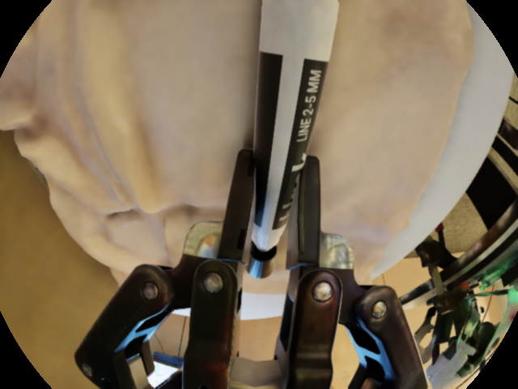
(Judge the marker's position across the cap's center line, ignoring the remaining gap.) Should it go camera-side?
Yes.

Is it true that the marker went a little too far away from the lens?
Yes

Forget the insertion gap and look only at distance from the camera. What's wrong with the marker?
Too far from the camera.
